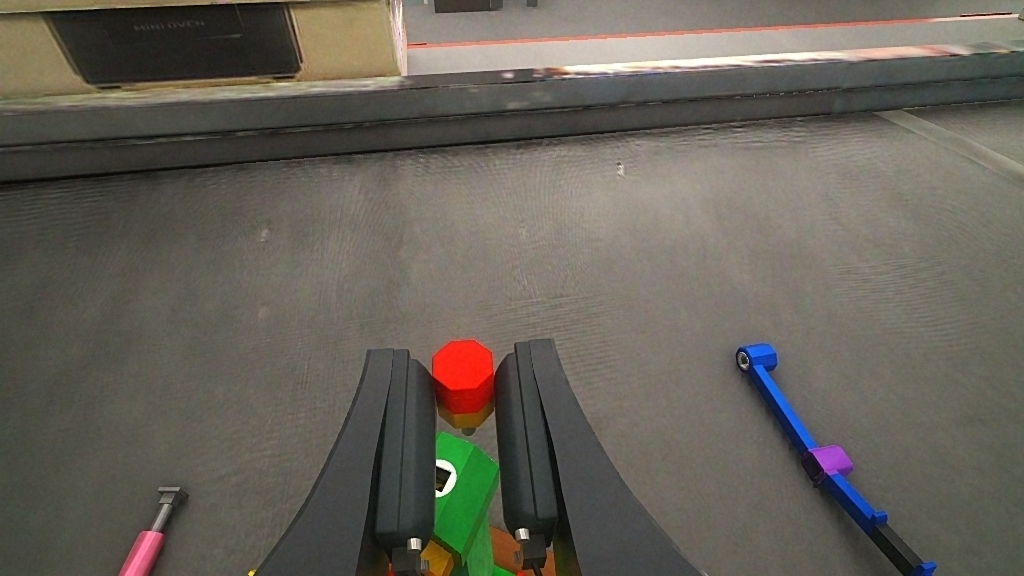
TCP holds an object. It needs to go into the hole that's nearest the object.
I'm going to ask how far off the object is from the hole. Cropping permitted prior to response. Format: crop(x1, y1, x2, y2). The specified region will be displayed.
crop(410, 350, 560, 500)
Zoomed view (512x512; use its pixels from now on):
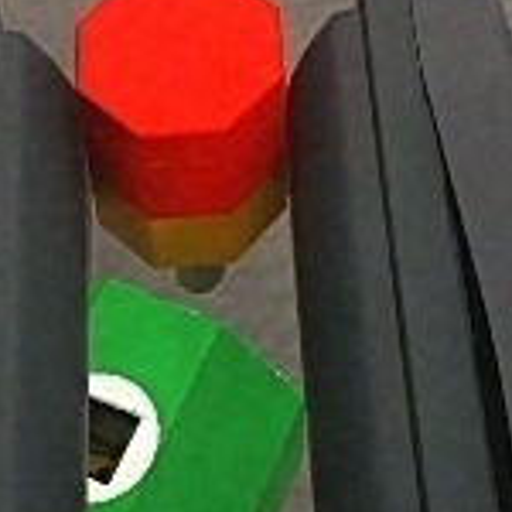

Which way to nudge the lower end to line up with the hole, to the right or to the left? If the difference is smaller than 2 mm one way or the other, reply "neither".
left

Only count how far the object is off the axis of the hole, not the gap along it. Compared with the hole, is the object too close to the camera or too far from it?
Too far

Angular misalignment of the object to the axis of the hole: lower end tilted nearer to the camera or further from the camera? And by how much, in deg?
further, 1 degree

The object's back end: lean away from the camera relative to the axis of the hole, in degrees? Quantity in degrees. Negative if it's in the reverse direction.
-1

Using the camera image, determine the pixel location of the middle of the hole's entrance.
(92, 436)

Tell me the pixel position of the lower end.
(200, 277)

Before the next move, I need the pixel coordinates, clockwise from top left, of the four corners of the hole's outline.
(80, 394), (138, 418), (106, 480), (46, 454)

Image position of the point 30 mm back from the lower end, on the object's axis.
(184, 96)

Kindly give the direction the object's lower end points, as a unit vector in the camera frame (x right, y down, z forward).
[-0.02, 0.70, 0.71]

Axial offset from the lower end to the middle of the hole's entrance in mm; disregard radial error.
19 mm

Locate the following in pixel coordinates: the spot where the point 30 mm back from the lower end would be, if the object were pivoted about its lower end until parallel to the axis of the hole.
(178, 89)

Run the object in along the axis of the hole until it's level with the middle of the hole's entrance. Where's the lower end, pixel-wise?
(211, 374)
